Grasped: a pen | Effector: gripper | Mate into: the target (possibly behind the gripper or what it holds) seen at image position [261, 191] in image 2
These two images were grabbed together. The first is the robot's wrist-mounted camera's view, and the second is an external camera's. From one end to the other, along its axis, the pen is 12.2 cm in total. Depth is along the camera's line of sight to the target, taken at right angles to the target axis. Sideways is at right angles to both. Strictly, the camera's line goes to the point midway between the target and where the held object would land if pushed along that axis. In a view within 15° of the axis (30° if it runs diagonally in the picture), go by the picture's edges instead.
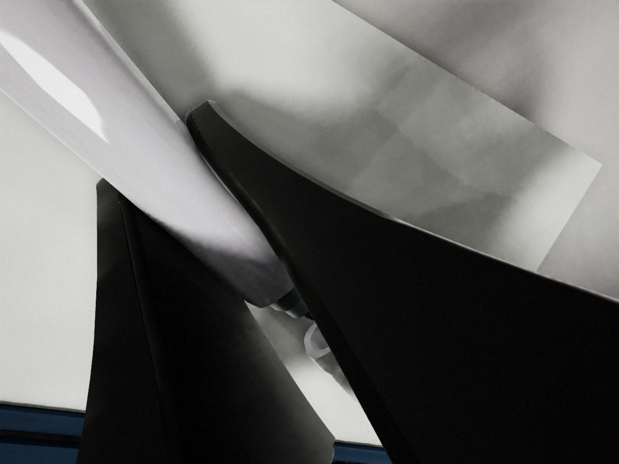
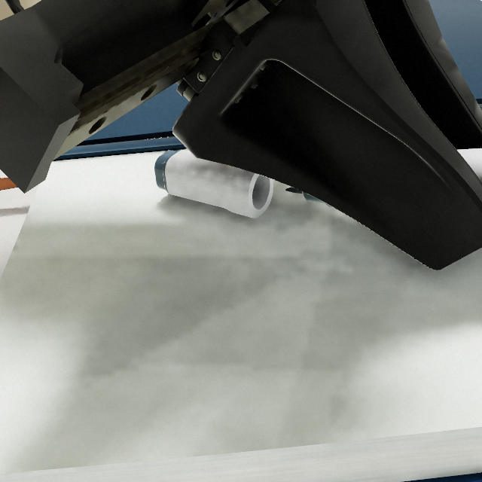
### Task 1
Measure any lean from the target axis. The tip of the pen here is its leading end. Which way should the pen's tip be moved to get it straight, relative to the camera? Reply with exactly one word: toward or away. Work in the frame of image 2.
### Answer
toward
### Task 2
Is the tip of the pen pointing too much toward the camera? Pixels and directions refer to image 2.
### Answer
No
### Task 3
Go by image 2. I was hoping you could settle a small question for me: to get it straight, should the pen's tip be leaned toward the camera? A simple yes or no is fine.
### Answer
Yes
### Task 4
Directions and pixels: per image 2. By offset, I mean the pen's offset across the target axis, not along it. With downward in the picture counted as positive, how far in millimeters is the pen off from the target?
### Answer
-2.0 mm
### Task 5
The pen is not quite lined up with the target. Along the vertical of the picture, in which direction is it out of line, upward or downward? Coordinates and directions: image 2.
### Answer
Upward
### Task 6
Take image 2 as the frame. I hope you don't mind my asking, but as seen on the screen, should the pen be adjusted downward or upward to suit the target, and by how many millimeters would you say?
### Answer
Downward, 2.0 mm
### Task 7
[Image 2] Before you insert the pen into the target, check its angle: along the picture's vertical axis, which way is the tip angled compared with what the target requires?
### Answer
Down
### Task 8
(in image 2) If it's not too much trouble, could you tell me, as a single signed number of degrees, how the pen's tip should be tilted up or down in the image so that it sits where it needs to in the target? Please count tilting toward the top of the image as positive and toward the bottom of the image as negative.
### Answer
+12°
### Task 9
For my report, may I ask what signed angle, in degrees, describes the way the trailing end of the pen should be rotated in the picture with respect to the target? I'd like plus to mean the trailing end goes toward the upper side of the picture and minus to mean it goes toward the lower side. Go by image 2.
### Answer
-12°
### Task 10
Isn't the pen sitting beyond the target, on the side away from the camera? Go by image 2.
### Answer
No
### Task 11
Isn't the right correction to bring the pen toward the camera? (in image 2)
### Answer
No
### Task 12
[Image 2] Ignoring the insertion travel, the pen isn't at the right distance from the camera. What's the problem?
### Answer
It's too close to the camera.
